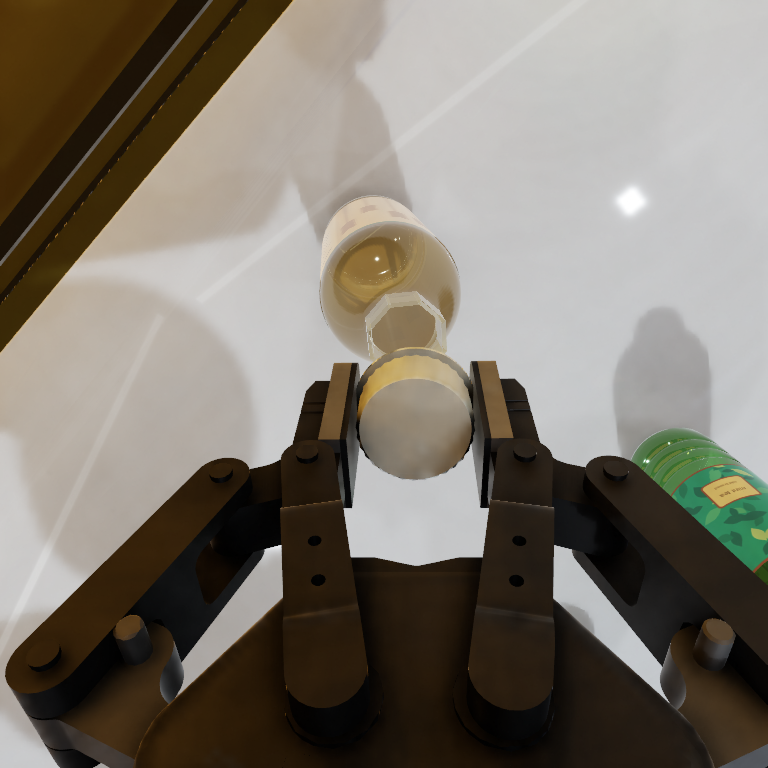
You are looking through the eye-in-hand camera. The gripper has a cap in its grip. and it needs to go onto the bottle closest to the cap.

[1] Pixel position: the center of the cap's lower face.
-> [414, 404]
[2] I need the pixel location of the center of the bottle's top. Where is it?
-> [407, 339]
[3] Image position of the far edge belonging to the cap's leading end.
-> [432, 455]
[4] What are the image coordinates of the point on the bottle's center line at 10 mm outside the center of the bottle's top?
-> [411, 349]
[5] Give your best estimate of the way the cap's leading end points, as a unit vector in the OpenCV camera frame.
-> [0.04, -0.38, 0.92]
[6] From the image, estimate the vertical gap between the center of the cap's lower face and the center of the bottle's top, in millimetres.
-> 32.1 mm
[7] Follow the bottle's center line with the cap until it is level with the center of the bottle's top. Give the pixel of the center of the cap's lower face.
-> [402, 364]
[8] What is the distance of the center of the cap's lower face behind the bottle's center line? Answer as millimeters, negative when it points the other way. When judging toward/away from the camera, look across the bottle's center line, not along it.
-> 7.4
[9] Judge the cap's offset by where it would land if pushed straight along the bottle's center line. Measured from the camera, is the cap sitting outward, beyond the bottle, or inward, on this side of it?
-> Outward
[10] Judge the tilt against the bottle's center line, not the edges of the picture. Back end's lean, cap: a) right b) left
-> b
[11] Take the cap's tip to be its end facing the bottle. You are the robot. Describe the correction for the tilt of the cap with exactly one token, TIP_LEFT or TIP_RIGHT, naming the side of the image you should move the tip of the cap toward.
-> TIP_LEFT
